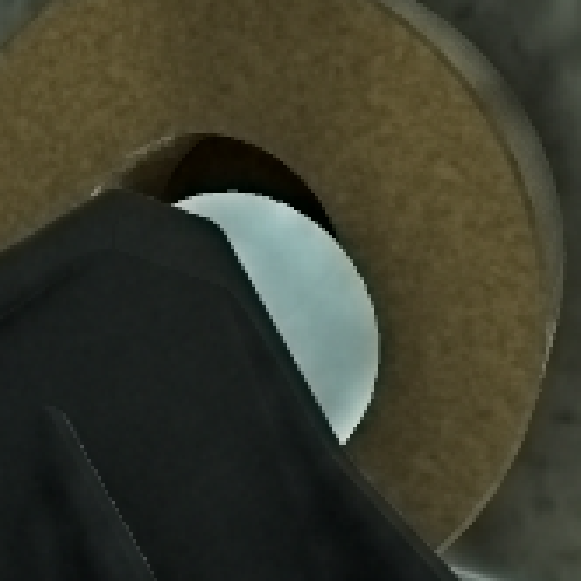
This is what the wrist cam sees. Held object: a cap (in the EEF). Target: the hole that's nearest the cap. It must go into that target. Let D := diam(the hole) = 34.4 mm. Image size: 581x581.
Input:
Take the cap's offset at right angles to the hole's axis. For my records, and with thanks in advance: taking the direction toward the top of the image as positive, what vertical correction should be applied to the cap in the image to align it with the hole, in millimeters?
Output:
+2.0 mm
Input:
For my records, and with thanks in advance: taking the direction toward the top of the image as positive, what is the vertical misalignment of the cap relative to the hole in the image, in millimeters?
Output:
-2.0 mm
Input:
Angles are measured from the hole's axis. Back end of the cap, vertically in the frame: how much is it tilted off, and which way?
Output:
8°, down
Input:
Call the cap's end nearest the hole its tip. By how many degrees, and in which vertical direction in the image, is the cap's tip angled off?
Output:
8° up
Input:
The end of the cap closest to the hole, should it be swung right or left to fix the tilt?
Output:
It should be swung left.
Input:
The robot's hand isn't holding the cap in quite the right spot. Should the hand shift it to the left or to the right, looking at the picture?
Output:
It should shift it to the left.
